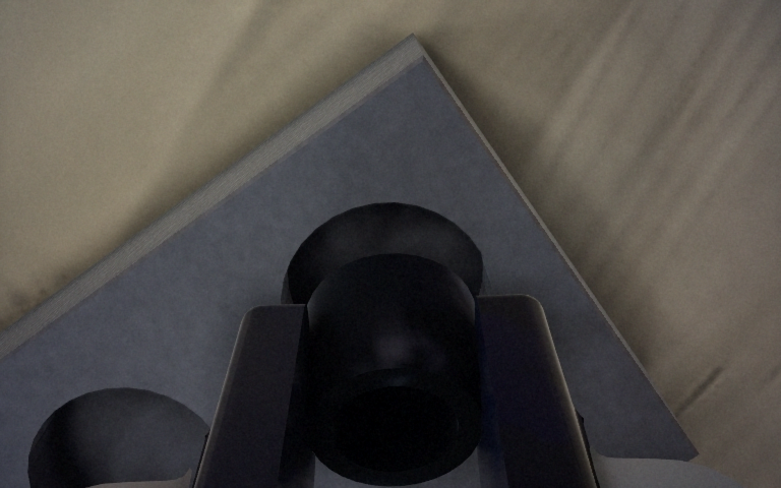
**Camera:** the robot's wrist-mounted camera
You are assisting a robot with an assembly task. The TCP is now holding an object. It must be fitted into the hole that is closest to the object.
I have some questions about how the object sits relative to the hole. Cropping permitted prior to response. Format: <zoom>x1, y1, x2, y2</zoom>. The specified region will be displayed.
<zoom>250, 118, 620, 488</zoom>
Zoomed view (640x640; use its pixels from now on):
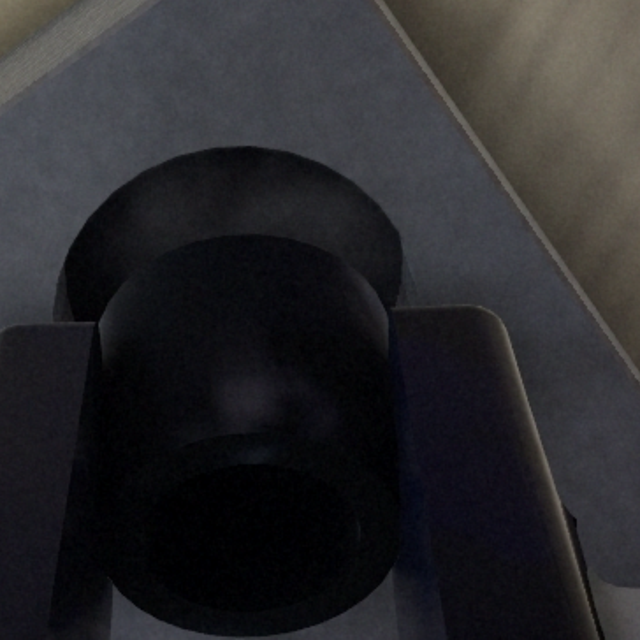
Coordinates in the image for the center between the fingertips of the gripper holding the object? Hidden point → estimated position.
(247,462)
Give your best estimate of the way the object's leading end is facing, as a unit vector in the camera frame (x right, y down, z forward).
[-0.02, -0.60, 0.80]
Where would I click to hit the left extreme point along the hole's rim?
(52,332)
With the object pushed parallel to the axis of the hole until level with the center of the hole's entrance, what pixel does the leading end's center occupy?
(241,329)
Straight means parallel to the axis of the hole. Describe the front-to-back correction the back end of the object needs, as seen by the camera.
Leaning toward the camera
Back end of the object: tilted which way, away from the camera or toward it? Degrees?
Away from the camera, 18°
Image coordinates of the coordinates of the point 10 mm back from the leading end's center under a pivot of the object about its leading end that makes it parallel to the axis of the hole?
(247,415)
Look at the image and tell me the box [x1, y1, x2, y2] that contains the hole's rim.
[52, 146, 419, 484]
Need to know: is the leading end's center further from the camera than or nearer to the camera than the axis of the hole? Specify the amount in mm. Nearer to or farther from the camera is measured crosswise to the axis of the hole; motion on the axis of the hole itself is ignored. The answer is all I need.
1 mm further
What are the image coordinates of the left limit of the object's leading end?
(94,357)
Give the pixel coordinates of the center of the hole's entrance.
(236,321)
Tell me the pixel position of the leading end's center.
(243,350)
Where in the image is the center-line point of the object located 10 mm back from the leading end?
(246,455)
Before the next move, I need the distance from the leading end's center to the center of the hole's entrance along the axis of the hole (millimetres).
4
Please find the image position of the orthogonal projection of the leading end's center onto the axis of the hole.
(238,342)
